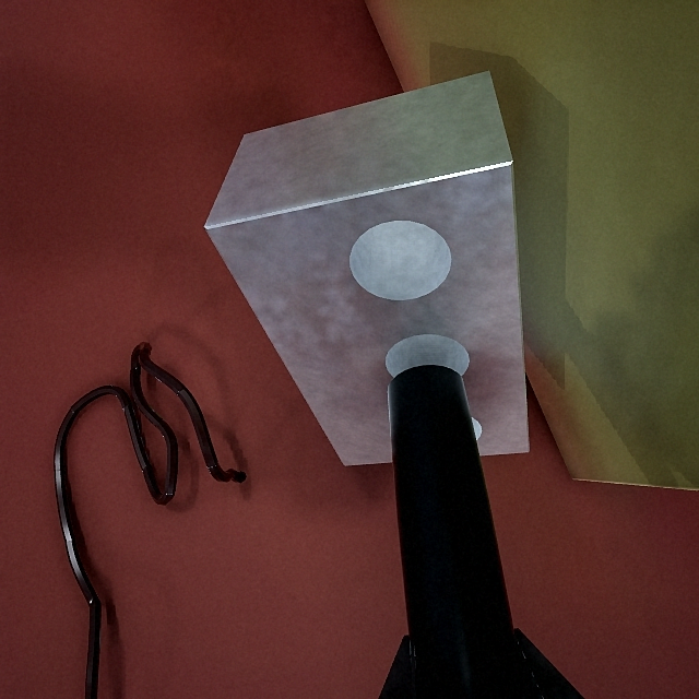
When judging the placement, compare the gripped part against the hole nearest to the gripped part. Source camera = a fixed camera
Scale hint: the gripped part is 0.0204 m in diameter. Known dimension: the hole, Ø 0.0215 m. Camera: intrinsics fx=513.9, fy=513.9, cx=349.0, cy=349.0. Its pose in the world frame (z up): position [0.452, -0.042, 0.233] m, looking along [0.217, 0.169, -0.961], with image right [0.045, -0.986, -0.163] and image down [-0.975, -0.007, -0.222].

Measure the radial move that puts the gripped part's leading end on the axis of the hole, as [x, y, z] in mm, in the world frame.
[1.4, -0.7, 2.6]
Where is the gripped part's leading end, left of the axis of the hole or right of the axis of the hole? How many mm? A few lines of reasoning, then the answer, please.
Leading end at (424,385), hole at (426,362)
Gap along the axis ≈ 5.0 mm
Pushed straight in, it lands at (424,369)
Its miss has a component of 2.6 px left
Scale that way ≈ 3.85 px/mm
Offset = 2.6 / 3.85 = 0.7 mm
=> 0.7 mm left
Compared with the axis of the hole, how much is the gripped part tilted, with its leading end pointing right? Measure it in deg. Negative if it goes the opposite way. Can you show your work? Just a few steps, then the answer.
Leading end at (424,385)
50 mm back along its center line: (456,594)
If it were straight, that would be at (430,589)
The difference has a component of 26.1 px right
At about 5.14 px/mm, that's 26.1 / 5.14 = 5.1 mm
Its back end leans asin(5.1 / 50) = 6° that way, so its leading end points left
=> -6
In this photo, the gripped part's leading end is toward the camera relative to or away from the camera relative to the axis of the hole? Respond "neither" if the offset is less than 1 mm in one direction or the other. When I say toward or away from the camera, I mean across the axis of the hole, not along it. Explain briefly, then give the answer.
Leading end at (424,385), hole at (426,362)
Gap along the axis ≈ 5.0 mm
Pushed straight in, it lands at (424,369)
Its miss has a component of 7.2 px away from the camera
Scale that way ≈ 2.41 px/mm
Offset = 7.2 / 2.41 = 3.0 mm
=> away
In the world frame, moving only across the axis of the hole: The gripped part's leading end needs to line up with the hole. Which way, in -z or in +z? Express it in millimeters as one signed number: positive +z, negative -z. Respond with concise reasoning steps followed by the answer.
Move right ≈ 0.7 mm, along [0.04, -1.00, -0.02]
Move away from the camera ≈ -3.0 mm, along [-0.48, -0.01, -0.88]
z: 0.7 × -0.02 + -3.0 × -0.88 = 2.6 mm
=> +2.6
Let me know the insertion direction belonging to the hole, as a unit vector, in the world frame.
[0.88, 0.04, -0.47]
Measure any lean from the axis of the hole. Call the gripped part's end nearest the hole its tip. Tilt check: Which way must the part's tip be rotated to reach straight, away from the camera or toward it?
The tip must be rotated 5° away from the camera.
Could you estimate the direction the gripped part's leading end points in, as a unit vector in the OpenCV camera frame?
[-0.04, -0.80, 0.60]
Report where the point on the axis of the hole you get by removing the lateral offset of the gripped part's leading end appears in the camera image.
(427,377)
